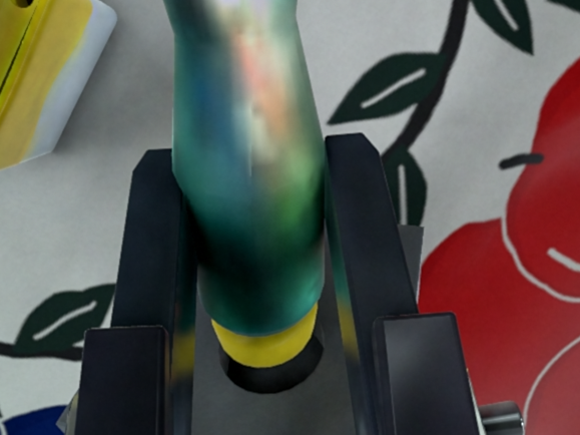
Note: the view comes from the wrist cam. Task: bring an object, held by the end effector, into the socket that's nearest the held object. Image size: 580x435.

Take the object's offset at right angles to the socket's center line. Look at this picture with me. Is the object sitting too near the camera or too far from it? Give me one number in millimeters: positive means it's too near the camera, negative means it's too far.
+2.0 mm

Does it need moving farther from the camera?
Yes.

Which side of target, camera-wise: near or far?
Near.

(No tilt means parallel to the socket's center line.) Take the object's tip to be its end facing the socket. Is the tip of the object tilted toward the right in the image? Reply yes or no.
no

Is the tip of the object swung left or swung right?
It's swung left.

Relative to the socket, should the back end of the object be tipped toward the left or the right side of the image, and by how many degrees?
Toward the left side, 3 degrees

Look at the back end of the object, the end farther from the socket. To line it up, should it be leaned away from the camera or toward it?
Toward it
